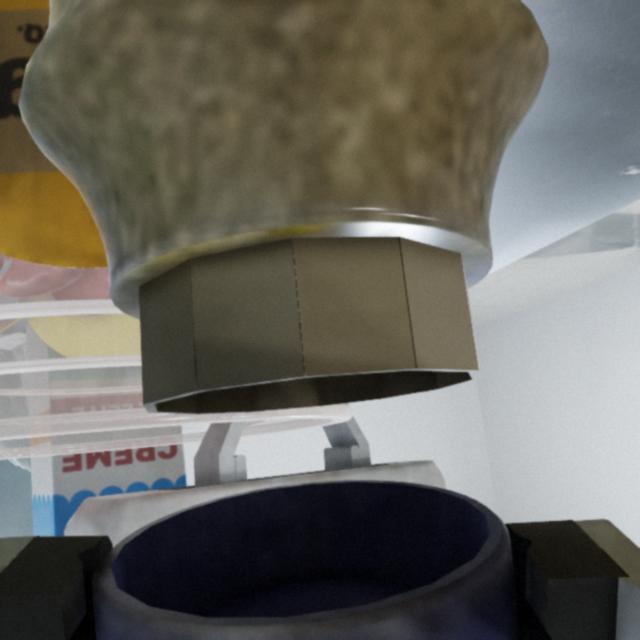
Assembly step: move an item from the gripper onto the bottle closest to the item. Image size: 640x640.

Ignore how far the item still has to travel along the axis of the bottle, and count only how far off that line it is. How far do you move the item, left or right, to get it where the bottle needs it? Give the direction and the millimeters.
4 mm right
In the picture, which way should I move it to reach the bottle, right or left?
right
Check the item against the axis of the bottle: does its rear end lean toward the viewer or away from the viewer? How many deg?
away, 10.5°
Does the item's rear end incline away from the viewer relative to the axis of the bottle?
yes
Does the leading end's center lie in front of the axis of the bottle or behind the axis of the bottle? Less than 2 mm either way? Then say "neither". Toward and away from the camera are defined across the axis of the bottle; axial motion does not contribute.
neither
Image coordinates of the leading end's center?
[302, 530]
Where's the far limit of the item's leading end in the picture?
[301, 482]
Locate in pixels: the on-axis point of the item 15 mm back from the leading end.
[312, 634]
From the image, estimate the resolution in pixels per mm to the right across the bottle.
6.6
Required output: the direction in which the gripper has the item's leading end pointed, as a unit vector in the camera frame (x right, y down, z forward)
[-0.10, -1.00, 0.03]
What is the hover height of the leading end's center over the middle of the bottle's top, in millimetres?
19 mm
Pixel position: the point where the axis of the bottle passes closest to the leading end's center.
[327, 526]
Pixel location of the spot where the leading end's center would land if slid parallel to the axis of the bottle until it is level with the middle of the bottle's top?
[291, 397]
